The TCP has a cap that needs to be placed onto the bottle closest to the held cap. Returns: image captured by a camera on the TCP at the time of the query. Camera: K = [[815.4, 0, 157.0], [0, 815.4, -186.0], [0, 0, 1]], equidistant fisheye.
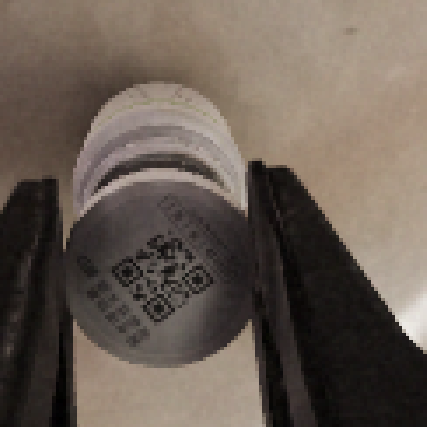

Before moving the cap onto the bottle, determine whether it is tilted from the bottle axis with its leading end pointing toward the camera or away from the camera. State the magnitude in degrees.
away, 10°
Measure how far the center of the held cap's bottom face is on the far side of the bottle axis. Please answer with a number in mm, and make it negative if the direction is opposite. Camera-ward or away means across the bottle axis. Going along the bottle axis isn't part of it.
3.1
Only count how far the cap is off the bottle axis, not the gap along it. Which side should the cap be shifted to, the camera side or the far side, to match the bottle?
The camera side, 3.1 mm.
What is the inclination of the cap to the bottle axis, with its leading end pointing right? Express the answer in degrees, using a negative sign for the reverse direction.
0
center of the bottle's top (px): (161, 223)
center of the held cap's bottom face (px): (162, 259)
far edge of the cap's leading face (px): (164, 347)
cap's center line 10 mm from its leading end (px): (162, 273)
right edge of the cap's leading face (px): (258, 255)
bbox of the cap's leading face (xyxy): [67, 168, 257, 347]
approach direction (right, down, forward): [0.00, 0.18, 0.98]
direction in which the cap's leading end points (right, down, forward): [0.00, 0.36, 0.93]
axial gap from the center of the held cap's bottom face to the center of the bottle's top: 7.5 mm
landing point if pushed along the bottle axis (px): (162, 242)
